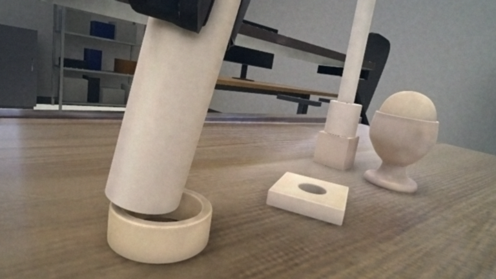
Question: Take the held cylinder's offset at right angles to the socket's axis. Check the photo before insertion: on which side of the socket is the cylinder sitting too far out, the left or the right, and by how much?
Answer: The left, 8.0 mm

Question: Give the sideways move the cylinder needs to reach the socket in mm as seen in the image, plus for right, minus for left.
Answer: +8.0 mm

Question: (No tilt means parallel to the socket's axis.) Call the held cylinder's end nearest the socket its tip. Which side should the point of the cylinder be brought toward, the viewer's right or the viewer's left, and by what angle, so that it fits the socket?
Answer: The viewer's right, 9.3°

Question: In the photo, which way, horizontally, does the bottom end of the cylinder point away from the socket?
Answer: Left

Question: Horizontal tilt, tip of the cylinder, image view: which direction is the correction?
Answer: Right
